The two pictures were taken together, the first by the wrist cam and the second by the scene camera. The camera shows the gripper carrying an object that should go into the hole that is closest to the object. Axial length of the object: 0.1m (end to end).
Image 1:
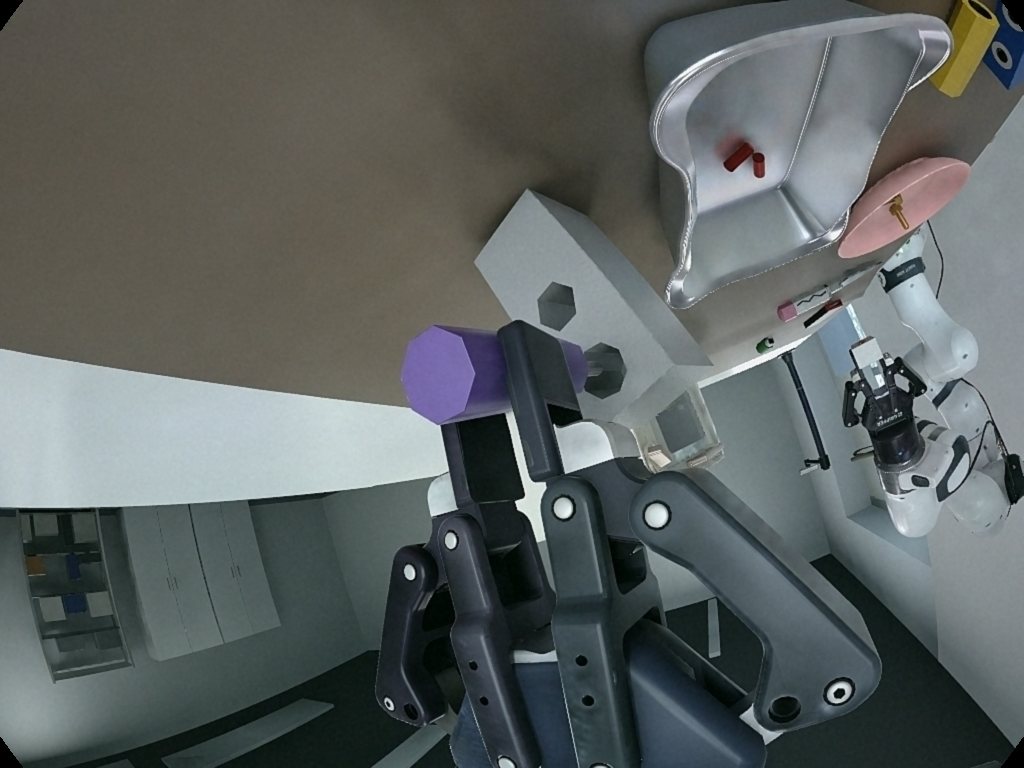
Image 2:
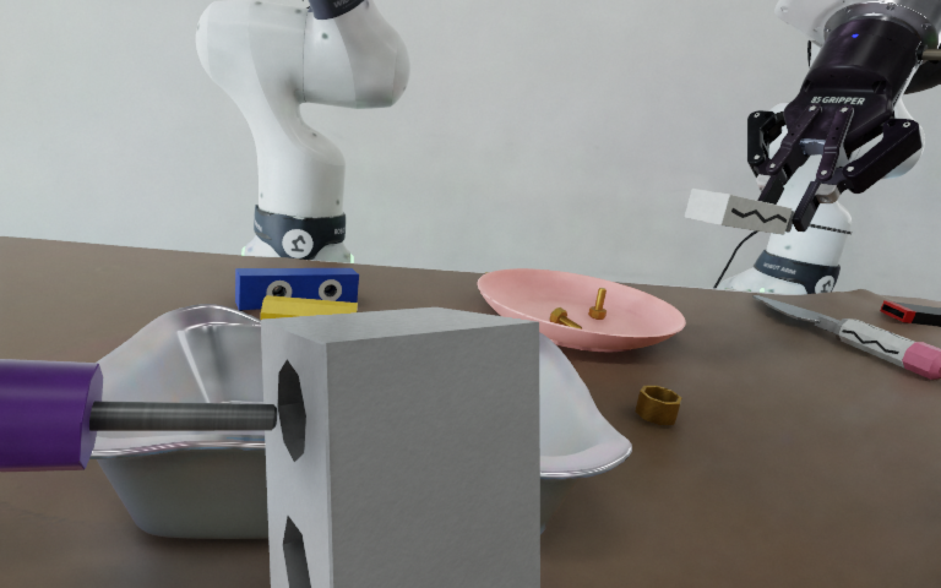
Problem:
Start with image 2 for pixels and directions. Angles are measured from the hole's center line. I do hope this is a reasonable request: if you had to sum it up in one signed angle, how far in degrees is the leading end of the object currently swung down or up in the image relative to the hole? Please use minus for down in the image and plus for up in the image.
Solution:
-10°

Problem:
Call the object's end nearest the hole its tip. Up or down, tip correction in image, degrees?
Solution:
Up 10°

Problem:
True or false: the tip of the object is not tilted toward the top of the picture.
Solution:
True

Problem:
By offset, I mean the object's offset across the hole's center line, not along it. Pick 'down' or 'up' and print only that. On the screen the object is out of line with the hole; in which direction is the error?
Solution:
down

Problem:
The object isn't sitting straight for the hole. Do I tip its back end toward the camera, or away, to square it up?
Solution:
Toward

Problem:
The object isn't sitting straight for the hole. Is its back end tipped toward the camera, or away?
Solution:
Away
